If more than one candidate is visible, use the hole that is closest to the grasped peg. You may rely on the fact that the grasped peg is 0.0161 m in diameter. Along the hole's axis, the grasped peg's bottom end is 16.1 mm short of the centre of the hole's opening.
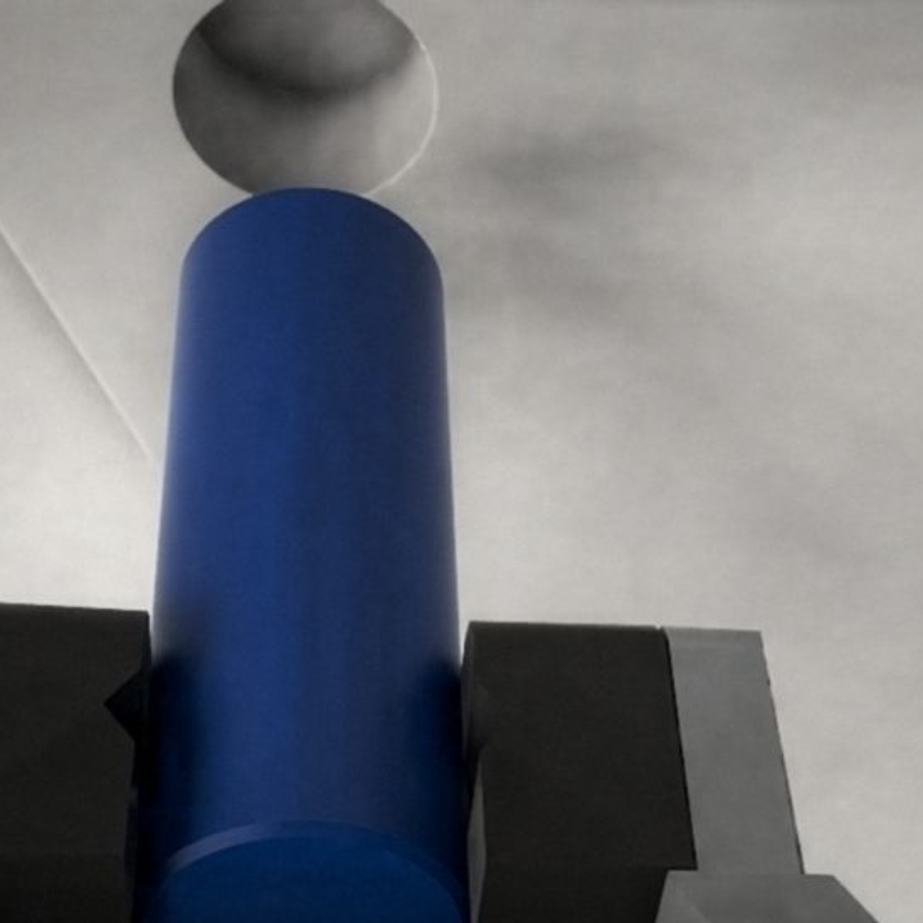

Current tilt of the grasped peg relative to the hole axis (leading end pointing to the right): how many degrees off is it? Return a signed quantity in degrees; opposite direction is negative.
0

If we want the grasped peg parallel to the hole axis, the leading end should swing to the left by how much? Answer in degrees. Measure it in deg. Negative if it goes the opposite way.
0

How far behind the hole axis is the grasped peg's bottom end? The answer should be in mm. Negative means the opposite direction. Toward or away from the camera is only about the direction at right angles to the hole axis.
3

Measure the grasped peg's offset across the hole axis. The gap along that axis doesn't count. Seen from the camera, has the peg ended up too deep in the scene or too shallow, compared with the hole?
Too deep
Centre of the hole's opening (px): (305, 98)
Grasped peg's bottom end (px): (312, 292)
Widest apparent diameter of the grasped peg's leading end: 264 px
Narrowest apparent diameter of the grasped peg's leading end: 209 px
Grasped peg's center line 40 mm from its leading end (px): (304, 790)
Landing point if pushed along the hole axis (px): (312, 141)
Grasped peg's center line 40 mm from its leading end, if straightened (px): (311, 790)
